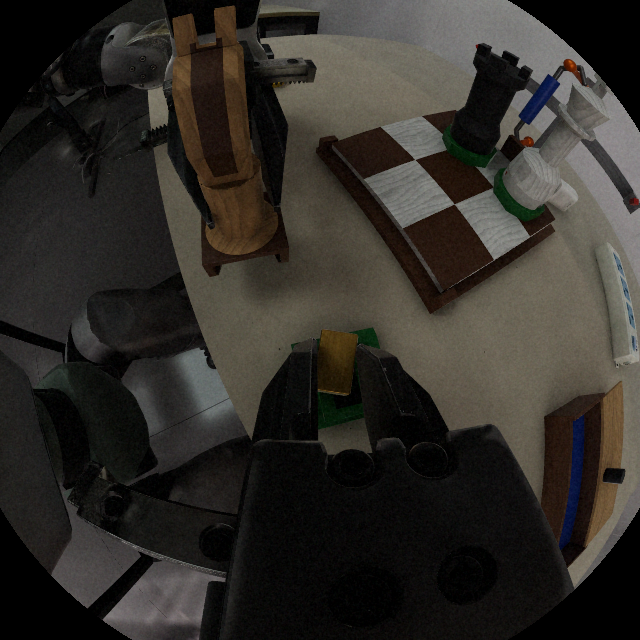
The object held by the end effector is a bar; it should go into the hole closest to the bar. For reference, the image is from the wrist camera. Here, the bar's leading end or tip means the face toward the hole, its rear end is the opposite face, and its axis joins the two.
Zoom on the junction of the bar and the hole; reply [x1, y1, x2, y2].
[240, 260, 410, 430]
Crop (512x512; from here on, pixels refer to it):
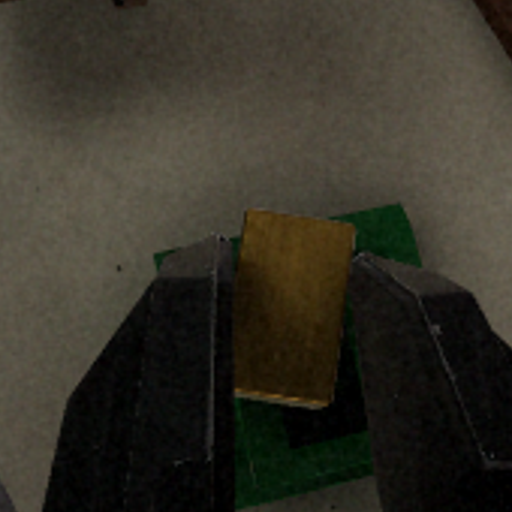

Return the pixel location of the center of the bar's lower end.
[282, 319]

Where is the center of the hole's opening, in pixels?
[326, 363]

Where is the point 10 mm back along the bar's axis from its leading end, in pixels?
[286, 308]

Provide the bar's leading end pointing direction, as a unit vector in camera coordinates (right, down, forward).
[-0.01, 0.32, 0.95]

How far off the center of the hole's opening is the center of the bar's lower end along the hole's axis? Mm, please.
Can't tell exactly when looking along the axis: about 0 to 6 mm. A look from the side would help.

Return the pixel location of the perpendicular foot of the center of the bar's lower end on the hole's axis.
[329, 362]

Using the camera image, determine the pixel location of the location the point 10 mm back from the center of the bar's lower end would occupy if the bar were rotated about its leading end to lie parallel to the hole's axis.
[293, 312]

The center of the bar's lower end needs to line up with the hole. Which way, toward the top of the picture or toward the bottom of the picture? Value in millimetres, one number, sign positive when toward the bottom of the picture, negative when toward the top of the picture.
+6.8

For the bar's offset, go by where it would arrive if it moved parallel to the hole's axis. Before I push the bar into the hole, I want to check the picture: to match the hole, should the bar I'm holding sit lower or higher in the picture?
lower

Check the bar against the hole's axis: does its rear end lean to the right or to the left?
Left

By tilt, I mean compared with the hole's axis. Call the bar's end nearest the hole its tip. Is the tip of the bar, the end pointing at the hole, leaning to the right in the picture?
Yes

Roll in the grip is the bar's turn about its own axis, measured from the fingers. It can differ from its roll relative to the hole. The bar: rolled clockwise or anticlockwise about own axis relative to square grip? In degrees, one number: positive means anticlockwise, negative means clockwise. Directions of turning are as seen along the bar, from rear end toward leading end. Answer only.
-9

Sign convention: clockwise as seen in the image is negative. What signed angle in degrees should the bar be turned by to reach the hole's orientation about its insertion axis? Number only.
22

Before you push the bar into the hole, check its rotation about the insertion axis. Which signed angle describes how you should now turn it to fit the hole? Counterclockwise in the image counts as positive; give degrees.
+22°
